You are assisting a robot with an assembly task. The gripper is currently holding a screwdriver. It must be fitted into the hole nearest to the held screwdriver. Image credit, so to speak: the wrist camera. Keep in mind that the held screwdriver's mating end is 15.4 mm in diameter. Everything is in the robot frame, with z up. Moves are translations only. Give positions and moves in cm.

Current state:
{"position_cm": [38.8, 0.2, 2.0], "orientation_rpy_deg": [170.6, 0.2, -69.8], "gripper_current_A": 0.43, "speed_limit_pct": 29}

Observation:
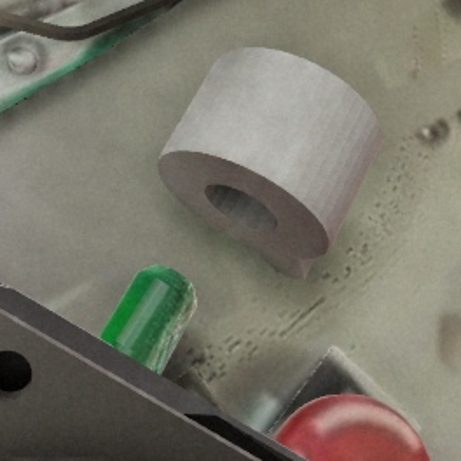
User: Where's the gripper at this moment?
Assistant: [38.8, 0.2, 2.0]
